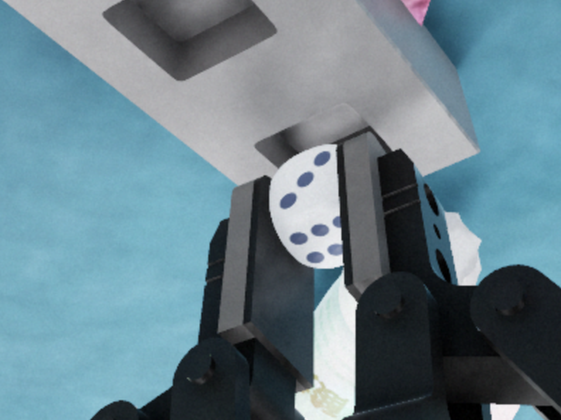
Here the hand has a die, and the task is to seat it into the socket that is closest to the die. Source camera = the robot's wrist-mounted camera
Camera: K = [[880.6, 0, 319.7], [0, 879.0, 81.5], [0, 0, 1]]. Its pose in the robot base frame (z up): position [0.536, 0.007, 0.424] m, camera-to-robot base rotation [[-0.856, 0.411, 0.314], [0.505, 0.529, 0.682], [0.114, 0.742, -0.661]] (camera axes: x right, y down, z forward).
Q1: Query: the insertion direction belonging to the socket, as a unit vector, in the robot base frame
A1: [0.00, 0.00, -1.00]
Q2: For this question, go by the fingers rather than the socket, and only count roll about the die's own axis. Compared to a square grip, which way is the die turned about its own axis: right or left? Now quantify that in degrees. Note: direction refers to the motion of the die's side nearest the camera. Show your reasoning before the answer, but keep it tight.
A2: Across its leading end, its midline runs from (288, 190) to (362, 158)
Square in the fingers, that would run from (288, 190) to (362, 159)
So it's rolled about 1° left
So: Left, 1°
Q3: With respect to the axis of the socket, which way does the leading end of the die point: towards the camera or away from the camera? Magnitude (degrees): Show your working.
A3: Leading end at (325, 174)
10 mm back along its center line: (327, 210)
If it were straight, that would be at (330, 215)
The difference has a component of 5.0 px towards the camera
At about 2.74 px/mm, that's 5.0 / 2.74 = 1.8 mm
Its tail end leans asin(1.8 / 10) = 10° that way, so its leading end points away from the camera
So: Away, 10°
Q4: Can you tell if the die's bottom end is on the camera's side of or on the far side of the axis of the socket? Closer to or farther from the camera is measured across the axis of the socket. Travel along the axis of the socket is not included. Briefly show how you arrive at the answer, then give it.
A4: Leading end at (325, 174), socket at (325, 149)
Gap along the axis ≈ 8.7 mm
Pushed straight in, it lands at (320, 142)
Its miss has a component of 8.1 px towards the camera
Scale that way ≈ 2.8 px/mm
Offset = 8.1 / 2.8 = 2.9 mm
So: Camera's side
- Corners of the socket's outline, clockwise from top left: (250, 145), (346, 100), (397, 154), (307, 193)
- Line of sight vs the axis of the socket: 53°
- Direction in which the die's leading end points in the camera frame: [-0.04, -0.62, 0.79]
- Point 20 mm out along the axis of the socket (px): (337, 227)
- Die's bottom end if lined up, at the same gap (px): (330, 182)
